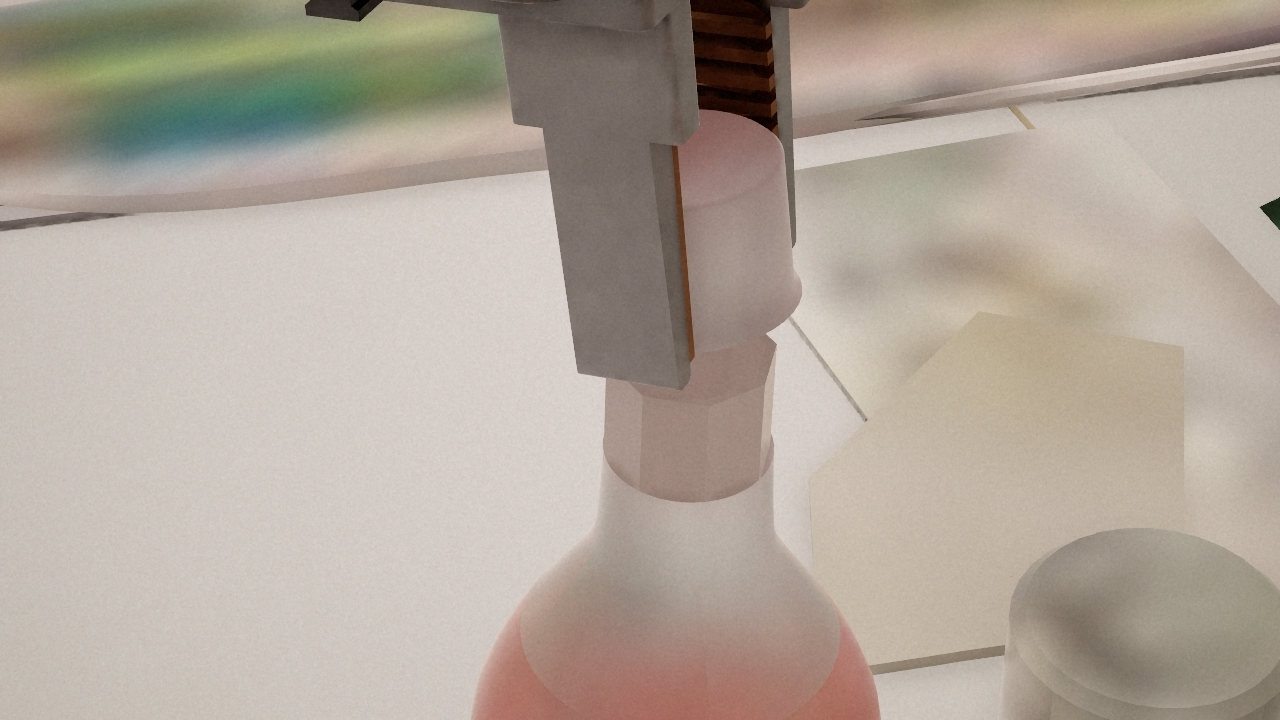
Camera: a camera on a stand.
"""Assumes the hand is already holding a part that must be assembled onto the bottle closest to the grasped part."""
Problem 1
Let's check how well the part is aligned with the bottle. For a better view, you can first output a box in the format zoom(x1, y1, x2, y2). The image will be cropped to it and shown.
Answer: zoom(500, 120, 810, 430)
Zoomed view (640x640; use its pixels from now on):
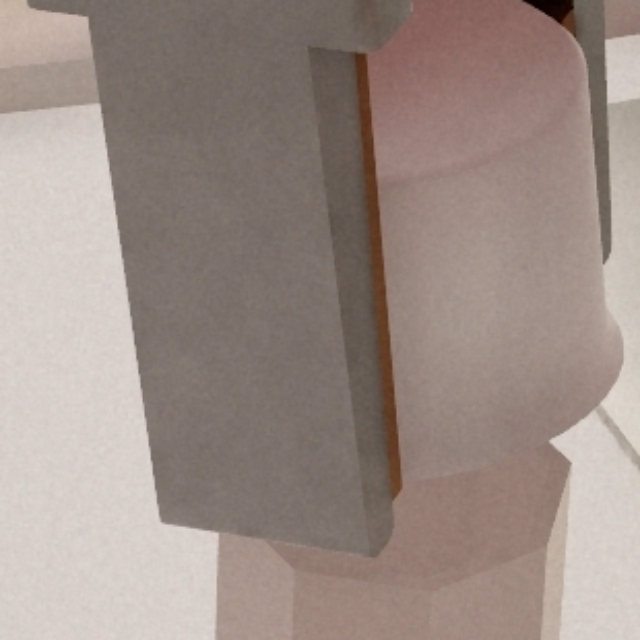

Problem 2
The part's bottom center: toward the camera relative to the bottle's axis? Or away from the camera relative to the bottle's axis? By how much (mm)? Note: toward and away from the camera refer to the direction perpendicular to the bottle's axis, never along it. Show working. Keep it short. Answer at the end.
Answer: Bottom at (392, 364), bottle at (397, 478)
Gap along the axis ≈ 8.2 mm
Pushed straight on, it lands at (388, 458)
Its miss has a component of 19.5 px away from the camera
Scale that way ≈ 9.04 px/mm
Offset = 19.5 / 9.04 = 2.2 mm
Final answer: 2.2 mm away

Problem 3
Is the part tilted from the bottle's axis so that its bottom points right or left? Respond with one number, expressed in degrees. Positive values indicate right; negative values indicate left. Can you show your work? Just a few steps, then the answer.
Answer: Bottom at (392, 364)
10 mm back along its center line: (379, 236)
If it were straight, that would be at (398, 247)
The difference has a component of 19.0 px left
At about 14.87 px/mm, that's 19.0 / 14.87 = 1.3 mm
Its rear end leans asin(1.3 / 10) = 7° that way, so its bottom points right
Final answer: 7

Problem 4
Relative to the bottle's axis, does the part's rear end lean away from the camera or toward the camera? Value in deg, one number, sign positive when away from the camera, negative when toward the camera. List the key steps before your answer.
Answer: Bottom at (392, 364)
10 mm back along its center line: (379, 236)
If it were straight, that would be at (398, 247)
The difference has a component of 11.8 px away from the camera
At about 8.85 px/mm, that's 11.8 / 8.85 = 1.3 mm
Its rear end leans asin(1.3 / 10) = 7° that way, so its bottom points toward the camera
Final answer: 7

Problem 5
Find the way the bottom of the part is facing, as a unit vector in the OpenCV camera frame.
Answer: [0.09, 0.86, 0.51]

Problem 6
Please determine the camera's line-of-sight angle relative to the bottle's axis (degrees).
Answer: 52
